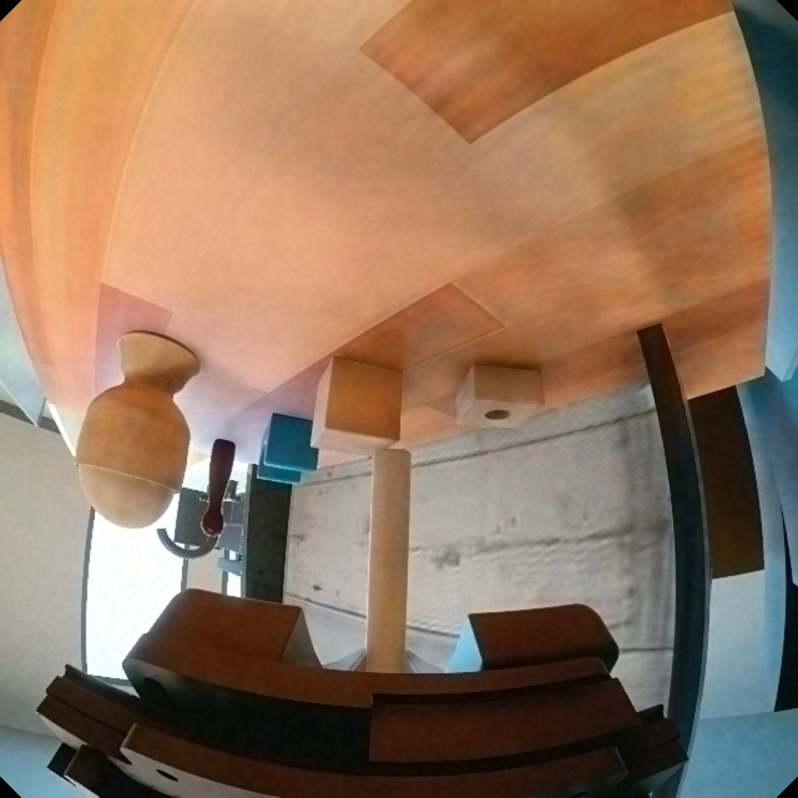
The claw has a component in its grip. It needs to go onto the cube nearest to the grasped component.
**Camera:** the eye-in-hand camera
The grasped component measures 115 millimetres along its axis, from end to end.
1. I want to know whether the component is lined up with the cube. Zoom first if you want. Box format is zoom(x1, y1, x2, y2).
zoom(280, 380, 530, 630)
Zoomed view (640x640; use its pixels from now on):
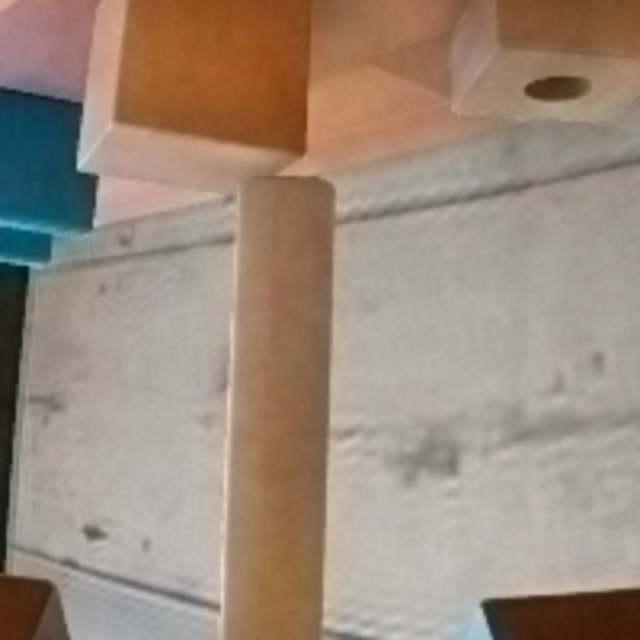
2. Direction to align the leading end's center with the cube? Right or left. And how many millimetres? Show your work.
Leading end at (287, 185), cube at (184, 165)
Gap along the axis ≈ 0.9 mm
Pushed straight on, it lands at (287, 179)
Its miss has a component of 103.9 px right
Scale that way ≈ 6.4 px/mm
Offset = 103.9 / 6.4 = 16.2 mm
So: left, 16.2 mm
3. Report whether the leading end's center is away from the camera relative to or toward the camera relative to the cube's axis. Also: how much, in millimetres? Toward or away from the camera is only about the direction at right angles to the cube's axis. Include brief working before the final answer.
Leading end at (287, 185), cube at (184, 165)
Gap along the axis ≈ 0.9 mm
Pushed straight on, it lands at (287, 179)
Its miss has a component of 7.2 px away from the camera
Scale that way ≈ 1.73 px/mm
Offset = 7.2 / 1.73 = 4.2 mm
So: away, 4.2 mm
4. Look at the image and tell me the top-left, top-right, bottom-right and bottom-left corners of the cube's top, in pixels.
(111, 123), (308, 157), (242, 198), (74, 171)
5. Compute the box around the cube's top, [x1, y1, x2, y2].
[74, 123, 308, 198]
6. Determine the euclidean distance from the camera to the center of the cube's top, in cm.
15.0 cm
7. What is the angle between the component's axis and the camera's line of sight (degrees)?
79°
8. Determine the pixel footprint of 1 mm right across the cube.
6.5
